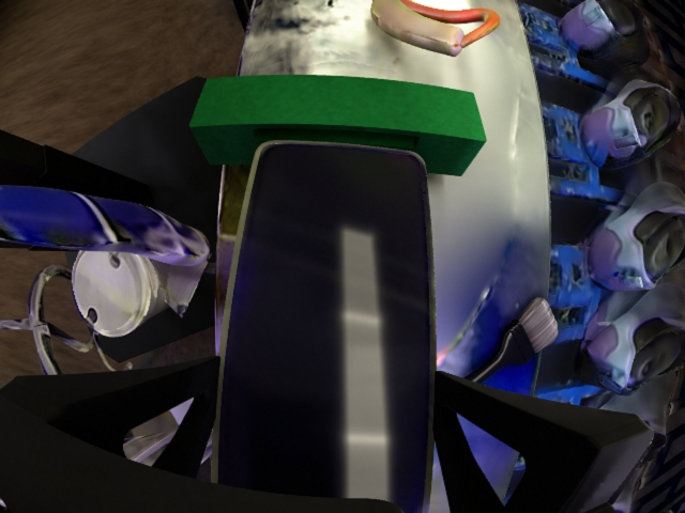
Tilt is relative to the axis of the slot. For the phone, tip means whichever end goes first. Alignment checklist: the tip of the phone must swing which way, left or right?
left

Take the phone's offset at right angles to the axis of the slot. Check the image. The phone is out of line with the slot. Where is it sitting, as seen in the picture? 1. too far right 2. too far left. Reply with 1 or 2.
1

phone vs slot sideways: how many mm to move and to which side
2.7 mm, left

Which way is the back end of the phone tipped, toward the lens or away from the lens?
Toward the lens

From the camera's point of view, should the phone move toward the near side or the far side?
Toward the near side.
